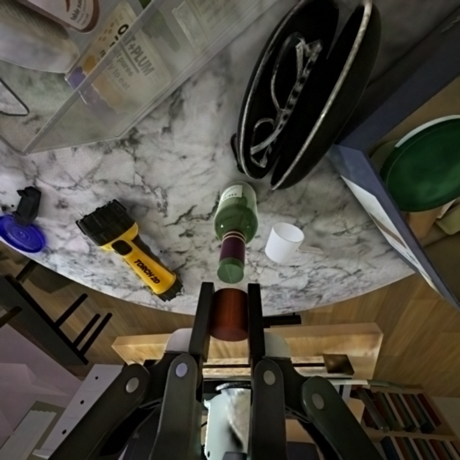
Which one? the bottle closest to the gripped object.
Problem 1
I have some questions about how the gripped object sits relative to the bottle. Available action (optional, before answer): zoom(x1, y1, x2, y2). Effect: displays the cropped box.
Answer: zoom(170, 250, 280, 360)
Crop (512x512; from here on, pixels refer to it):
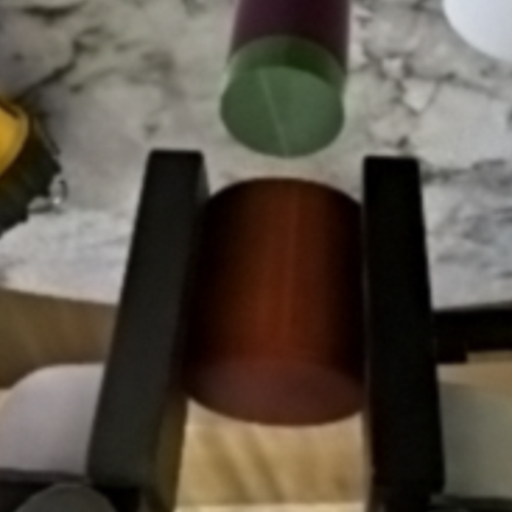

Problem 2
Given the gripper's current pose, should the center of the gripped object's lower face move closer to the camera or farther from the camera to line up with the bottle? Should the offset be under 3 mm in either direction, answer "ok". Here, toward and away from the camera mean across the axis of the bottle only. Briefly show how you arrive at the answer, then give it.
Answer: Leading end at x=285, y=223, bottle at x=281, y=114
Gap along the axis ≈ 22.6 mm
Pushed straight on, it lands at x=296, y=106
Its miss has a component of 9.5 px closer to the camera
Scale that way ≈ 4.46 px/mm
Offset = 9.5 / 4.46 = 2.1 mm
Answer: ok

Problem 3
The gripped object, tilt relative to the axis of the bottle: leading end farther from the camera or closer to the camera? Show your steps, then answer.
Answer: If it were straight, the gripped object would be seen about 52° from end-on
It's seen about 61° from end-on
Its tail end leans 61 - 52 = 9° farther from the camera, so its leading end points closer to the camera
Answer: closer

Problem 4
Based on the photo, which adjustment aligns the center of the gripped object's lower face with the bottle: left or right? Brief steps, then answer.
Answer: Leading end at x=285, y=223, bottle at x=281, y=114
Gap along the axis ≈ 22.6 mm
Pushed straight on, it lands at x=296, y=106
Its miss has a component of 13.5 px right
Scale that way ≈ 6.16 px/mm
Offset = 13.5 / 6.16 = 2.2 mm
Answer: left

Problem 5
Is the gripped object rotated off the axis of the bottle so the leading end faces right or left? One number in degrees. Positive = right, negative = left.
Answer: -2

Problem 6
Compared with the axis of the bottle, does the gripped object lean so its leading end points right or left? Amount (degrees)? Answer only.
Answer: left, 2°

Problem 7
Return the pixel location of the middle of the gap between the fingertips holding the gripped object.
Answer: x=286, y=190

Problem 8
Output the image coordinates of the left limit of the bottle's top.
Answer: x=218, y=107

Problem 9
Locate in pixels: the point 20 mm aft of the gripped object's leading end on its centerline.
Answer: x=276, y=377

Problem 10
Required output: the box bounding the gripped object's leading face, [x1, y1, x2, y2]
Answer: [199, 175, 372, 265]

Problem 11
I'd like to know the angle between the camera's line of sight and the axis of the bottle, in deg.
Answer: 45°
